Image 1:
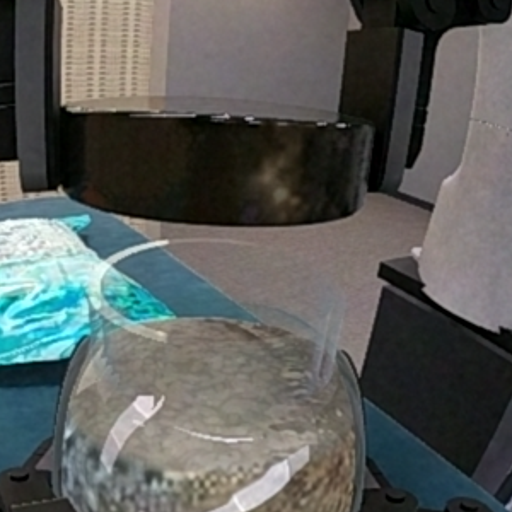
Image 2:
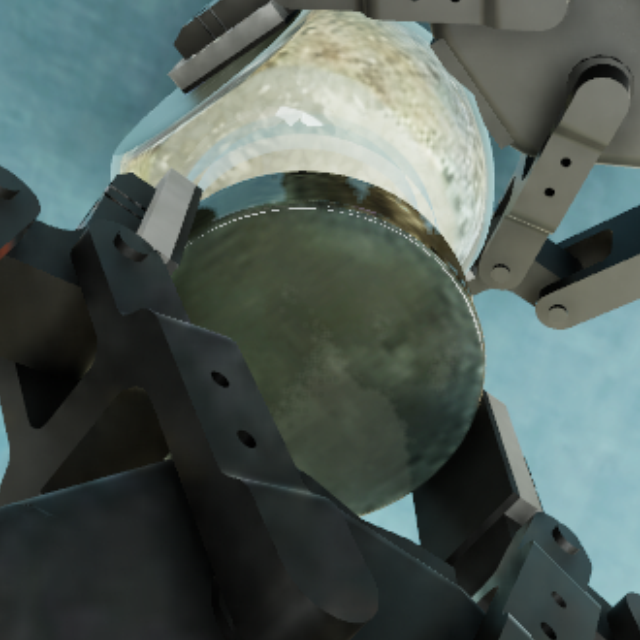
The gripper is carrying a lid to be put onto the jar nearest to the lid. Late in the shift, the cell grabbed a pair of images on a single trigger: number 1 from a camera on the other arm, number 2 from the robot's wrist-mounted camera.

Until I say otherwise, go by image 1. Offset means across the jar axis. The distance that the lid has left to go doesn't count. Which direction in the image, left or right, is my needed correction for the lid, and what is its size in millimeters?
Right, 2.4 mm

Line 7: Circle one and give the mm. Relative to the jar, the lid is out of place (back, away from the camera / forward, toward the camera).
Back, away from the camera, 1.5 mm
